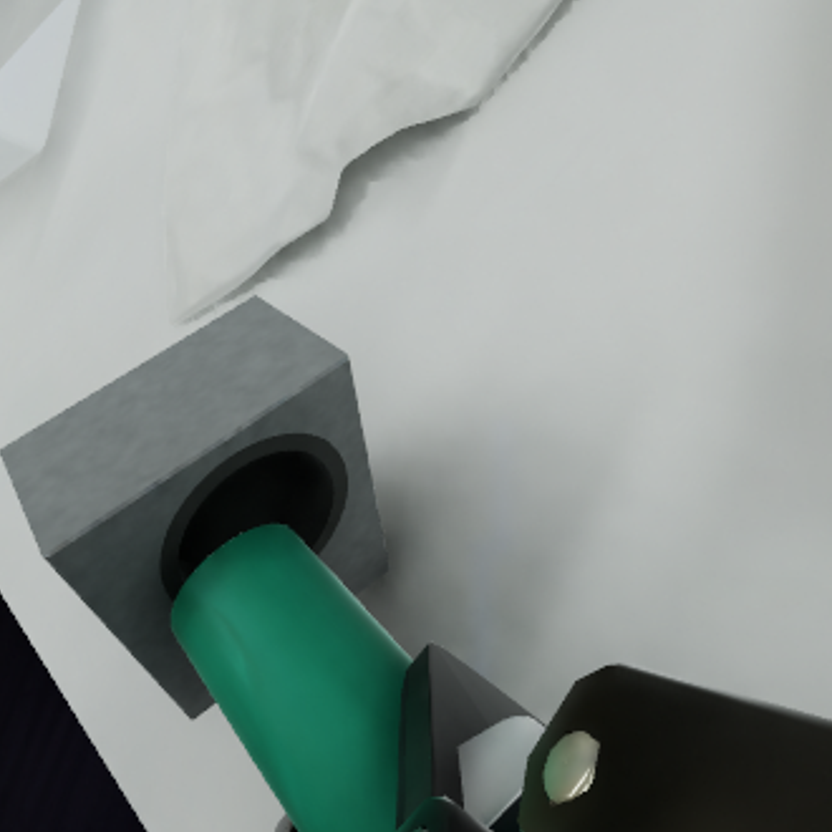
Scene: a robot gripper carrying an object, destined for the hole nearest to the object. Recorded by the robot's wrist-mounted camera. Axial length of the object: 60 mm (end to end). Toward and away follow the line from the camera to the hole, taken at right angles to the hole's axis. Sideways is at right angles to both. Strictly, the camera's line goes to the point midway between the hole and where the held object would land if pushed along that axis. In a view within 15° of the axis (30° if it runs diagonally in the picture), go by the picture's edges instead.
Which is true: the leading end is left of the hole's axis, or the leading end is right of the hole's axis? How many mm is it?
10.1 mm left
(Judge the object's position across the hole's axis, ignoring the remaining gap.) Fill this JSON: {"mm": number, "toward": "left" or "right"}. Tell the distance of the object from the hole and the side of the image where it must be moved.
{"mm": 10.1, "toward": "right"}
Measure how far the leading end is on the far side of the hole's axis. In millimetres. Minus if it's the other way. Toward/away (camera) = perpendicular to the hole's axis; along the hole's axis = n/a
4.4
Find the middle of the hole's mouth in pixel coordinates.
[261, 529]
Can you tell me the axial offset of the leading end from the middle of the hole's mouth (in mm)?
2.3
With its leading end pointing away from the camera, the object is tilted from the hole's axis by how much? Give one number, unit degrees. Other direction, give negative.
-8
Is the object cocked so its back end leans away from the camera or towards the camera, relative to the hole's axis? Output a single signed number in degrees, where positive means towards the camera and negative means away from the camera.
-8
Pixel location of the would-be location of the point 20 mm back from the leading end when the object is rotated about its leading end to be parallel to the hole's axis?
[294, 661]
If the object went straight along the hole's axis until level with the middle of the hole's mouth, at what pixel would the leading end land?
[230, 573]
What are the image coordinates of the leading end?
[235, 581]
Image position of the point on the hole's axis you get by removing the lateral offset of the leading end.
[267, 537]
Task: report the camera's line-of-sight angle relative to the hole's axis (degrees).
54
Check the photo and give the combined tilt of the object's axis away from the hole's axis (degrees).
8
